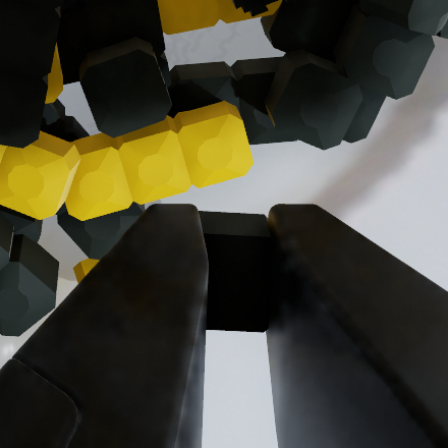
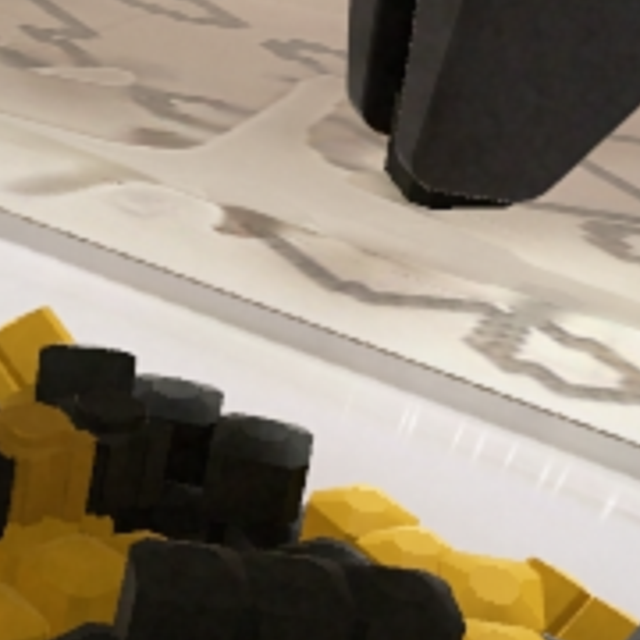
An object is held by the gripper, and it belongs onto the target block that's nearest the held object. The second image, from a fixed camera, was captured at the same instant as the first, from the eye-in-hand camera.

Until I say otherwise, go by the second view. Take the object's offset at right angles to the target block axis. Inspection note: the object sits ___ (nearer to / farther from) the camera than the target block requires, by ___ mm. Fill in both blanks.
Farther from, 2.9 mm
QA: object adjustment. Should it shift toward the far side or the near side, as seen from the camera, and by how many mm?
Near side, 2.9 mm
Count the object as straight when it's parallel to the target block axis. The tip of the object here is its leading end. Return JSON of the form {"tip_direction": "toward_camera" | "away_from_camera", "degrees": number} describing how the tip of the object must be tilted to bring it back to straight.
{"tip_direction": "toward_camera", "degrees": 4}
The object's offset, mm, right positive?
-3.4 mm
